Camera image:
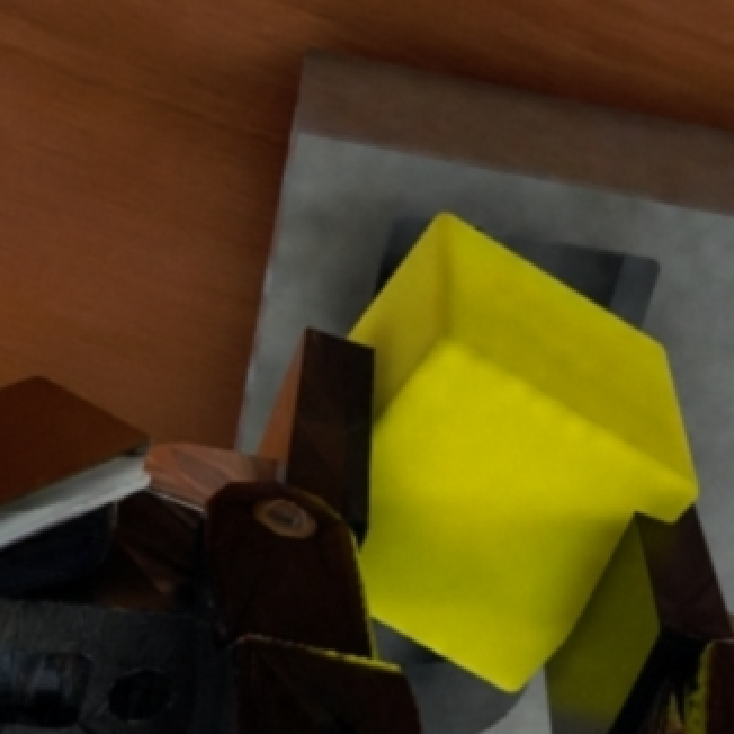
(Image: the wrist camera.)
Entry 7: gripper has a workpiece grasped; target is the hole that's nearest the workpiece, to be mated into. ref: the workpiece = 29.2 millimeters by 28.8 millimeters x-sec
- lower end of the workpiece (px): (476, 378)
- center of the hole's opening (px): (495, 358)
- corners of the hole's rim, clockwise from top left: (392, 209), (662, 261), (589, 494), (339, 449)
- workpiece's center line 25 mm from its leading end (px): (482, 502)
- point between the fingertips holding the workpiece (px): (455, 471)
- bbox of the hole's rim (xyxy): [339, 209, 662, 494]
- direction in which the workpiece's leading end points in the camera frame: [0.04, -0.53, 0.84]
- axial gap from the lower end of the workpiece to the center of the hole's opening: 8.9 mm
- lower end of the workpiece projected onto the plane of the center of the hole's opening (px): (473, 341)
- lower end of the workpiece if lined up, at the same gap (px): (499, 395)
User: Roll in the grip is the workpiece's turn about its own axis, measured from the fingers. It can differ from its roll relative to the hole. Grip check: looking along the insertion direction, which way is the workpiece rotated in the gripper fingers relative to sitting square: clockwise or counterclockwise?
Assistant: Clockwise
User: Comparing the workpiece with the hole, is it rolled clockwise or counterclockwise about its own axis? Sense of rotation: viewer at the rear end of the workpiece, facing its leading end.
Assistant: clockwise
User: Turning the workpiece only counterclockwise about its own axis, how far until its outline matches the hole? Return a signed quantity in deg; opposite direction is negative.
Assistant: 22
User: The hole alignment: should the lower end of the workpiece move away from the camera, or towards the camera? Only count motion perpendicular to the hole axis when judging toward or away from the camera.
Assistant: away
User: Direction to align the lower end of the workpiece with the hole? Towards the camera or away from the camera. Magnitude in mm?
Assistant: away, 2.4 mm
